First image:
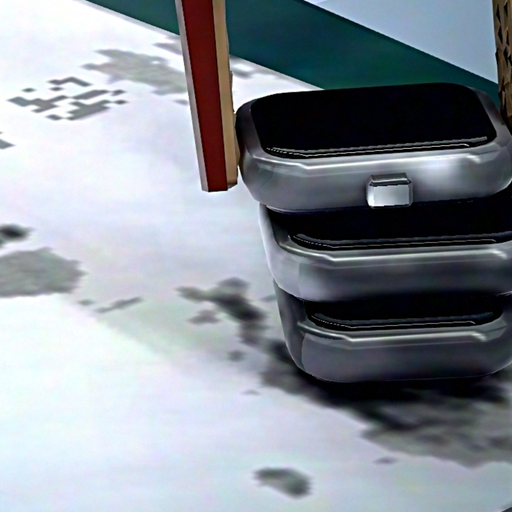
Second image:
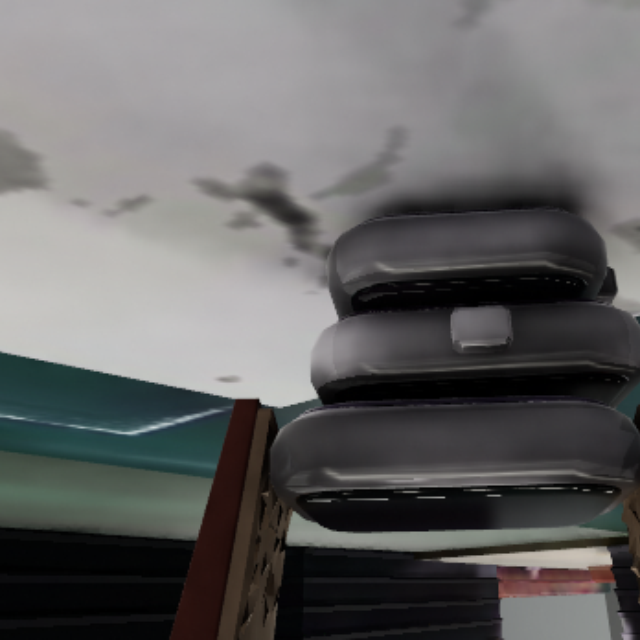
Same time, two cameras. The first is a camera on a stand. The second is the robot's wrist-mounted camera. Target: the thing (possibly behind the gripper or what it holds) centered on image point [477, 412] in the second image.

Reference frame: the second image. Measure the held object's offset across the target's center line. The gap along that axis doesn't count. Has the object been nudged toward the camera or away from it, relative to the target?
Toward it

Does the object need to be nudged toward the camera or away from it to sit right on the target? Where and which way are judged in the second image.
Away from it

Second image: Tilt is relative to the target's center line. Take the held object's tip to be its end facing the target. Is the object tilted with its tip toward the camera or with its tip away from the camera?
It's tilted 2° with its tip away from the camera.

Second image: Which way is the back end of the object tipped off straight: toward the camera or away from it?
The back end is tipped toward the camera.

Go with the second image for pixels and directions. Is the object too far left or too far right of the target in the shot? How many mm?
Left, 4.0 mm
